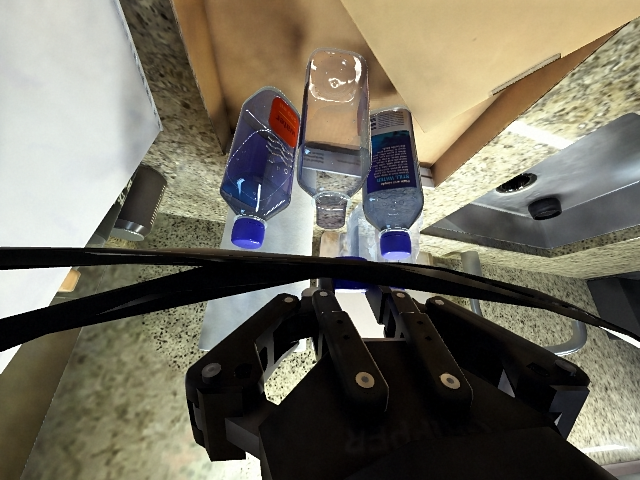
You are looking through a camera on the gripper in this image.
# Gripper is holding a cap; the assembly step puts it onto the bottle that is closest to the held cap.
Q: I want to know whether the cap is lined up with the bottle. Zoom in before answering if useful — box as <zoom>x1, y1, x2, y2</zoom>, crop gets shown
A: <zoom>300, 180, 440, 320</zoom>
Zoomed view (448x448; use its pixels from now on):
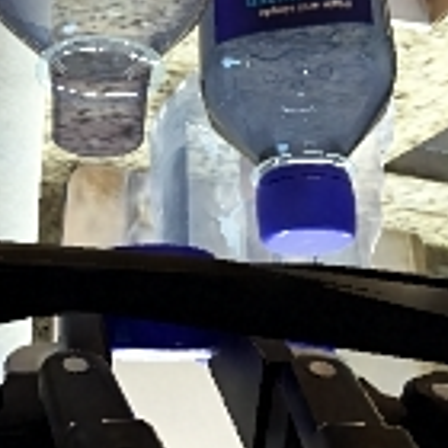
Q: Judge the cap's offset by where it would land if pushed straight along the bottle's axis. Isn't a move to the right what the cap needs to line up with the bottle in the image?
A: No
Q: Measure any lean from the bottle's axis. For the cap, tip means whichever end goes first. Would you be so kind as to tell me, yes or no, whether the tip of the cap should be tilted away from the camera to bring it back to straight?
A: Yes
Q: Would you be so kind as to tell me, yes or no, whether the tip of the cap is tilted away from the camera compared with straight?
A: No
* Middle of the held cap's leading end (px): (152, 257)
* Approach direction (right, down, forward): [0.04, -0.92, 0.38]
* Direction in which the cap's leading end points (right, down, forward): [0.02, -0.96, 0.29]
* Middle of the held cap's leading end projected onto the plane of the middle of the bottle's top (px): (152, 134)
